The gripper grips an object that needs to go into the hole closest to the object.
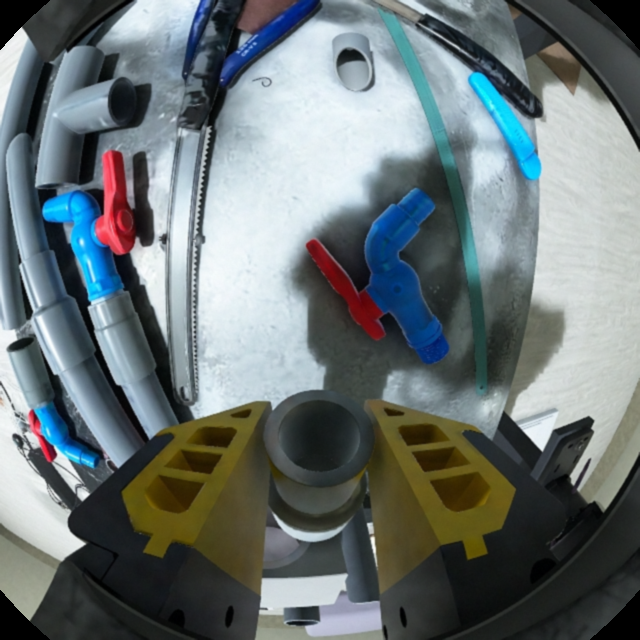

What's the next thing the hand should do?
Tilt the object's rear end 2.9° to the right and 21.7° away from the viewer, pivoting on its leading end. Move the object 25.0 mm to the left and 9.3 mm toward the viewer. Then guide it straight in.

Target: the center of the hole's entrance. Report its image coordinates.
(263, 527)

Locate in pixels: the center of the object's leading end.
(312, 504)

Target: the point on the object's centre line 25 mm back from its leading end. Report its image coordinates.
(313, 492)

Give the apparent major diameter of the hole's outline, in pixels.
81 px

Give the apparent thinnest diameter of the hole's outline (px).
64 px

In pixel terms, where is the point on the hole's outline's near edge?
(261, 561)

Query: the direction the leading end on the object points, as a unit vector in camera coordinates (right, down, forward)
[-0.05, 0.76, 0.64]

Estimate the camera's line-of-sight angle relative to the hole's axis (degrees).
30.5°

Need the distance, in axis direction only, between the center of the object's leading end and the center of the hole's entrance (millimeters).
10.1 mm

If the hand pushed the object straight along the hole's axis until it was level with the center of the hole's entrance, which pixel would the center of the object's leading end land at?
(311, 514)

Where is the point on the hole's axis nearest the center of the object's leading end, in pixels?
(262, 517)

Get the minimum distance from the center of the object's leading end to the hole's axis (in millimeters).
26.7 mm
